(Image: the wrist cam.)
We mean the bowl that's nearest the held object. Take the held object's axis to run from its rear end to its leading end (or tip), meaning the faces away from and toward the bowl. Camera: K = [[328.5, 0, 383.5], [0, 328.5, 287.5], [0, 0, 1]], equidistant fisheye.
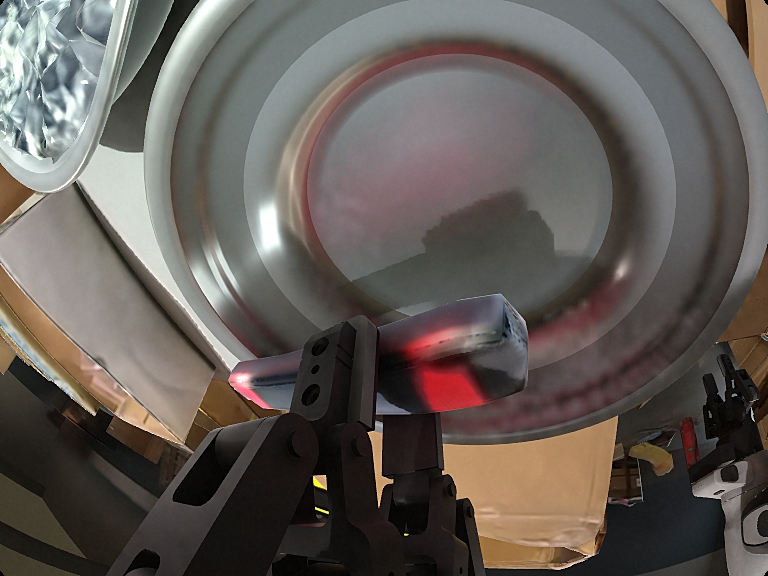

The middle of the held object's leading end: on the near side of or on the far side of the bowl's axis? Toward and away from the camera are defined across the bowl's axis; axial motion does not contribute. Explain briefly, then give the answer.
Leading end at (358, 361), bowl at (455, 319)
Gap along the axis ≈ 7.5 mm
Pushed straight in, it lands at (363, 346)
Its miss has a component of 44.4 px to the far side
Scale that way ≈ 1.59 px/mm
Offset = 44.4 / 1.59 = 27.9 mm
Answer: far side
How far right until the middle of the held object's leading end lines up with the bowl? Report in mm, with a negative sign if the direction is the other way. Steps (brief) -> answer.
Leading end at (358, 361), bowl at (455, 319)
Gap along the axis ≈ 7.5 mm
Pushed straight in, it lands at (363, 346)
Its miss has a component of 85.0 px left
Scale that way ≈ 2.6 px/mm
Offset = 85.0 / 2.6 = 32.7 mm
Answer: 32.7
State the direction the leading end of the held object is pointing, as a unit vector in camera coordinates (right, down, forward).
[0.22, -0.68, 0.70]
